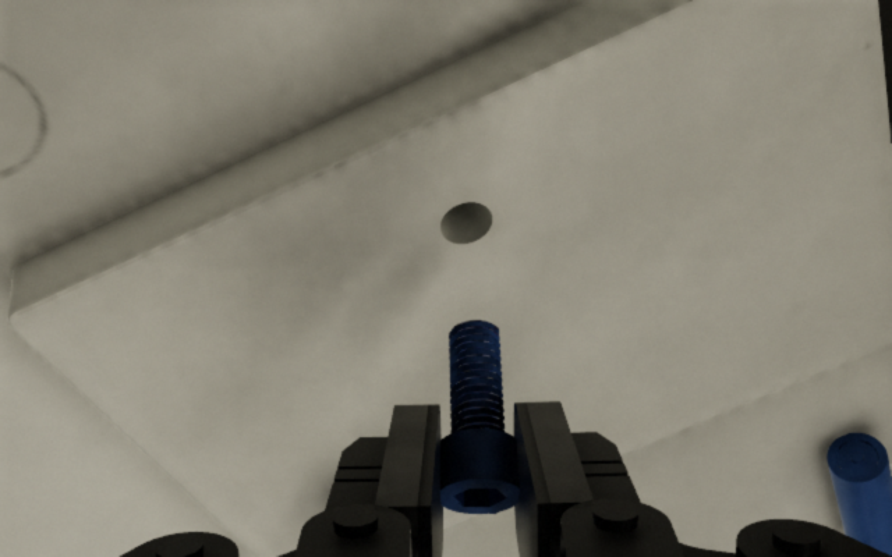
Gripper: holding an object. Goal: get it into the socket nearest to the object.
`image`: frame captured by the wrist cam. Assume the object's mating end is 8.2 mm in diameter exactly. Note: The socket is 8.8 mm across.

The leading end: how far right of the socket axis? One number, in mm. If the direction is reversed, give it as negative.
-4.8
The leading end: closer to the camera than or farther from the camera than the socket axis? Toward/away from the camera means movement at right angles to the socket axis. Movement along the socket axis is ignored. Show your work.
Leading end at (474, 331), socket at (466, 223)
Gap along the axis ≈ 20.6 mm
Pushed straight in, it lands at (446, 249)
Its miss has a component of 17.3 px farther from the camera
Scale that way ≈ 4.28 px/mm
Offset = 17.3 / 4.28 = 4.0 mm
=> Farther
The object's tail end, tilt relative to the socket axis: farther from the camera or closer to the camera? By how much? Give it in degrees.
Farther, 9°
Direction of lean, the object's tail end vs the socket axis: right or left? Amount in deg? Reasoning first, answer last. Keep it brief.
Leading end at (474, 331)
20 mm back along its center line: (477, 444)
If it were straight, that would be at (505, 426)
The difference has a component of 33.1 px left
At about 6.73 px/mm, that's 33.1 / 6.73 = 4.9 mm
Its tail end leans asin(4.9 / 20) = 14° that way, so its leading end points right
=> Left, 14°
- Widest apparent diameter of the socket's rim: 52 px
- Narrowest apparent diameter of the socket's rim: 38 px
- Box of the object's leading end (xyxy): [448, 318, 499, 345]
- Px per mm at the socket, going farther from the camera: 4.3
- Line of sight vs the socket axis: 42°
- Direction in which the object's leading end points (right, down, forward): [-0.01, -0.81, 0.58]
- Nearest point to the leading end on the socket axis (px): (496, 305)
